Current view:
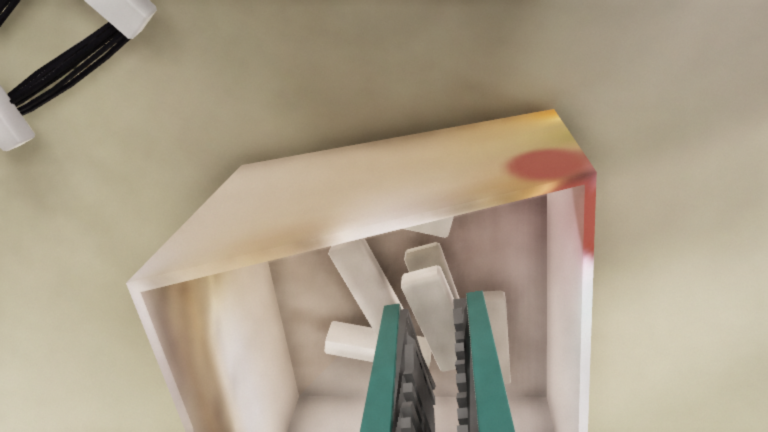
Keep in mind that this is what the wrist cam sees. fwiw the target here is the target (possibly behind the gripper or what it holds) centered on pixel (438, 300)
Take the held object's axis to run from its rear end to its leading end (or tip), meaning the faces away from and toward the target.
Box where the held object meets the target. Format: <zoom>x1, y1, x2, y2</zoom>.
<zoom>350, 160, 600, 410</zoom>
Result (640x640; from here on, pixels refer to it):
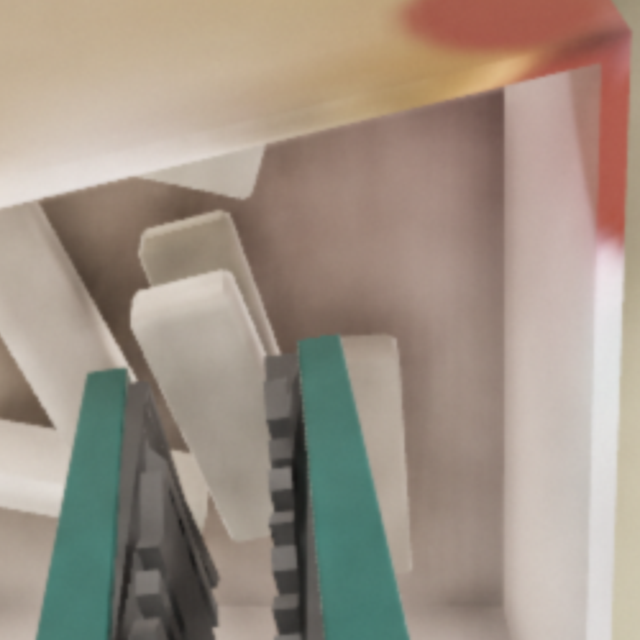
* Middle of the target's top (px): (225, 359)
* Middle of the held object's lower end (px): (231, 393)
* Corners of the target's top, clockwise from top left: (134, 253), (227, 229), (311, 458), (224, 477)
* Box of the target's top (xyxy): [134, 229, 311, 477]
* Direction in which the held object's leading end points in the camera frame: [0.09, -0.52, 0.85]
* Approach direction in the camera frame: [0.11, -0.44, 0.89]
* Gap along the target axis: 11 mm
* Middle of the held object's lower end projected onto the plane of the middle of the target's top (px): (232, 332)
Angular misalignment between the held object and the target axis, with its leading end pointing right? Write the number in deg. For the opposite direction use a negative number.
-1.0
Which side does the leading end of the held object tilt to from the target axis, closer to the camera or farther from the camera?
Closer
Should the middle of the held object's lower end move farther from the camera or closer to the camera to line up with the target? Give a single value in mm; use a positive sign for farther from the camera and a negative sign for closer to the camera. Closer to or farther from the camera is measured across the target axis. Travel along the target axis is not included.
4
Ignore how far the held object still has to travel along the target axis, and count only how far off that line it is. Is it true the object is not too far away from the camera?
Yes
